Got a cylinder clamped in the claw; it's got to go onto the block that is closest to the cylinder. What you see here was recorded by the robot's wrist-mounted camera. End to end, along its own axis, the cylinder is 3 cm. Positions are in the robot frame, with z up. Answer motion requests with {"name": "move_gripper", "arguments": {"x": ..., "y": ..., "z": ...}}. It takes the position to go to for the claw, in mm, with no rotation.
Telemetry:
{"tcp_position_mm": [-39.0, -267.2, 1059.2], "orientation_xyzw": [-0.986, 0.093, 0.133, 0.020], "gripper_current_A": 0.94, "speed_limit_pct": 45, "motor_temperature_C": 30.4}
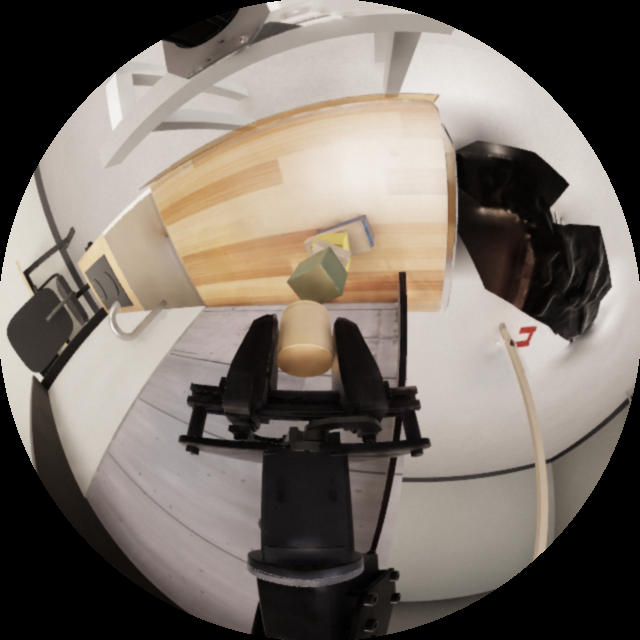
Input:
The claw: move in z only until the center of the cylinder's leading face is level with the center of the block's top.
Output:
{"name": "move_gripper", "arguments": {"x": -39.0, "y": -267.2, "z": 1028.4}}
